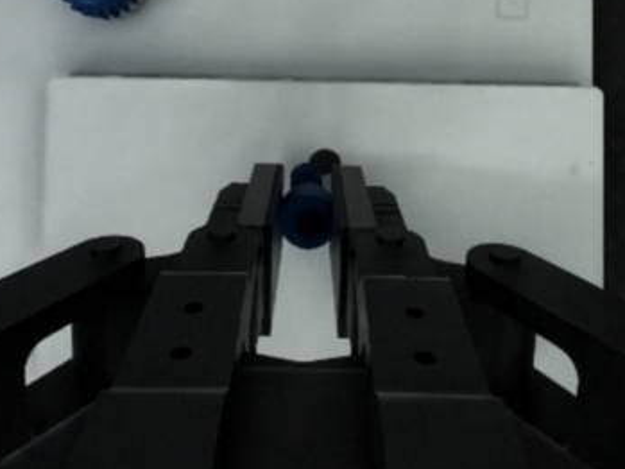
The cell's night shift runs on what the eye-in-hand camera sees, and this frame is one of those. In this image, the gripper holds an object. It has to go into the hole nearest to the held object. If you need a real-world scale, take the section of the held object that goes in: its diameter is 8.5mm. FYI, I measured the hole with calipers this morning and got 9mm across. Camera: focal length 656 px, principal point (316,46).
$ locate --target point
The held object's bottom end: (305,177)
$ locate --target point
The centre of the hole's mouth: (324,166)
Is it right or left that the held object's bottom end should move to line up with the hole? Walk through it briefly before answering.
Leading end at (305,177), hole at (324,166)
Gap along the axis ≈ 2.3 mm
Pushed straight in, it lands at (306,175)
Its miss has a component of 19.0 px left
Scale that way ≈ 3.73 px/mm
Offset = 19.0 / 3.73 = 5.1 mm
=> right

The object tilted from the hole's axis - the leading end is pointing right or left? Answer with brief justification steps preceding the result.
Leading end at (305,177)
20 mm back along its center line: (307,206)
If it were straight, that would be at (304,190)
The difference has a component of 2.6 px right
At about 4.27 px/mm, that's 2.6 / 4.27 = 0.6 mm
Its tail end leans asin(0.6 / 20) = 2° that way, so its leading end points left
=> left

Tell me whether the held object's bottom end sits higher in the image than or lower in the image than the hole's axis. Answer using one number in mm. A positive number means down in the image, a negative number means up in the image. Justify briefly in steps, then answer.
Leading end at (305,177), hole at (324,166)
Gap along the axis ≈ 2.3 mm
Pushed straight in, it lands at (306,175)
Its miss has a component of 9.9 px down in the image
Scale that way ≈ 3.76 px/mm
Offset = 9.9 / 3.76 = 2.6 mm
=> 2.6

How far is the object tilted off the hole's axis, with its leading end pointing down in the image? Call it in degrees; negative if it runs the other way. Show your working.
Leading end at (305,177)
20 mm back along its center line: (307,206)
If it were straight, that would be at (304,190)
The difference has a component of 16.9 px down in the image
At about 4.31 px/mm, that's 16.9 / 4.31 = 3.9 mm
Its tail end leans asin(3.9 / 20) = 11° that way, so its leading end points up in the image
=> -11
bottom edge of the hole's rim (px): (324,183)
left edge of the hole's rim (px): (308,166)
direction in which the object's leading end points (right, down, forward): [-0.04, -0.15, 0.99]
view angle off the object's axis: 20°
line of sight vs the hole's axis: 8°
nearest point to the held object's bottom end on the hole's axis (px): (325,167)
